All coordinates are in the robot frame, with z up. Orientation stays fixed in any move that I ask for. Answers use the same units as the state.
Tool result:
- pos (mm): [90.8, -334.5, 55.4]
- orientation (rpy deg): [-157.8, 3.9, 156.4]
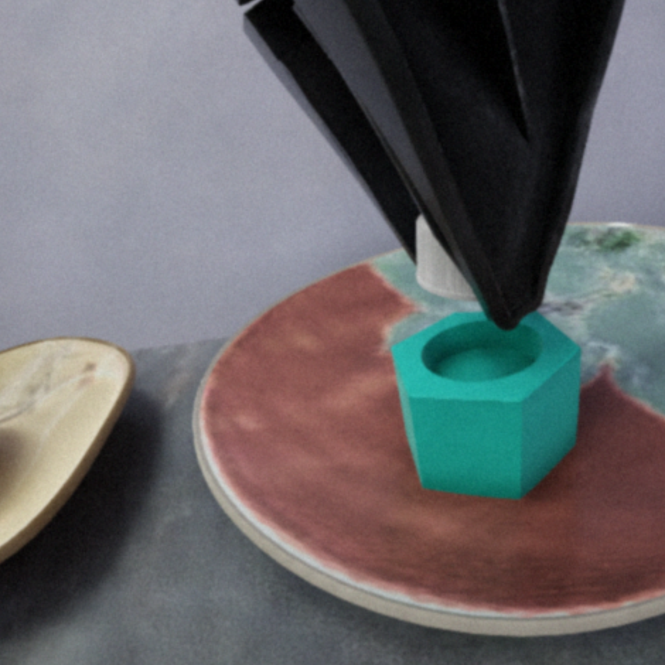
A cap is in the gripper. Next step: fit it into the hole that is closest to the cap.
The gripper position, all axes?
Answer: [90.8, -334.5, 55.4]
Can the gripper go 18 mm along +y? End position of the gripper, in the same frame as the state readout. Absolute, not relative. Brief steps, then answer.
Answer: Now at [90.8, -334.5, 55.4]
Move by [0.0, 18.0, 0.0]
x: 90.8 + 0.0 = 90.8
y: -334.5 + 18.0 = -316.5
z: 55.4 + 0.0 = 55.4
So: [90.8, -316.5, 55.4]
